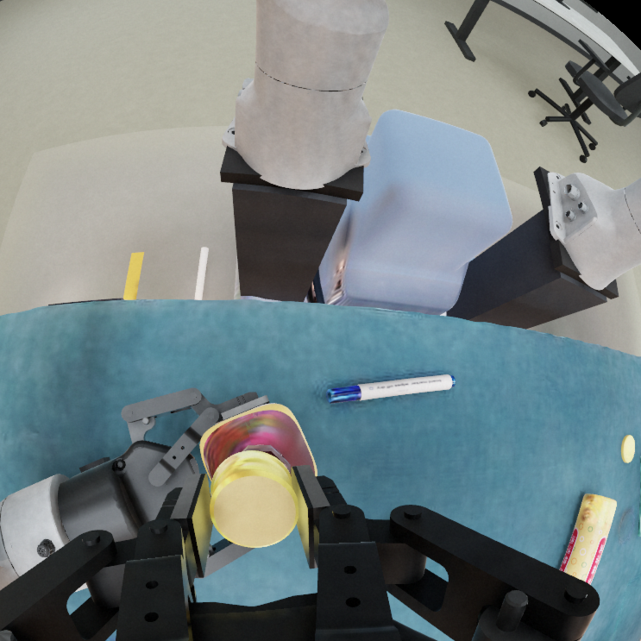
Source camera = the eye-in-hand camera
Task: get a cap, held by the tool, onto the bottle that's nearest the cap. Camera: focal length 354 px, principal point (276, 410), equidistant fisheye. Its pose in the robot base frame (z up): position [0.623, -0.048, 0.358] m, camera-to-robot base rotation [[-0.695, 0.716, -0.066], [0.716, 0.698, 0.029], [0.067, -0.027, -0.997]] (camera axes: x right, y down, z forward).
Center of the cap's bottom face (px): (252, 488)
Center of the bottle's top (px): (260, 478)
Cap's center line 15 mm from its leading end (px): (252, 503)
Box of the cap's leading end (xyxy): [211, 450, 292, 523]
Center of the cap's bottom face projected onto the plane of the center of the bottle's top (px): (252, 485)
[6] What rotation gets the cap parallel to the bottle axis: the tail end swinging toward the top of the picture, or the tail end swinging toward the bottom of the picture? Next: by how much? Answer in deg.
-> 11° up
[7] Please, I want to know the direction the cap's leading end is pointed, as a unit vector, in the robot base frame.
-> [-0.12, -0.14, -0.98]
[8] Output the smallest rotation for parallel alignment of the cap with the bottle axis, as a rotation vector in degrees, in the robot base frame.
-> [8, -7, 0]
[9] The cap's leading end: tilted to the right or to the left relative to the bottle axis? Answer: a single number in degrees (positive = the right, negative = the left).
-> -1
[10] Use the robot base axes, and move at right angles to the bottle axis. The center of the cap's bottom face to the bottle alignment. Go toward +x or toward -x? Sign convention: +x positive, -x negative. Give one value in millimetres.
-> -5
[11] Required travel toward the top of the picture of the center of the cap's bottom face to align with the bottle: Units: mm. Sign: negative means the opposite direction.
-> 3
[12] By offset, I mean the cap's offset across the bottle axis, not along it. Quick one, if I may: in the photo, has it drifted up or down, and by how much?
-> Down, 3 mm
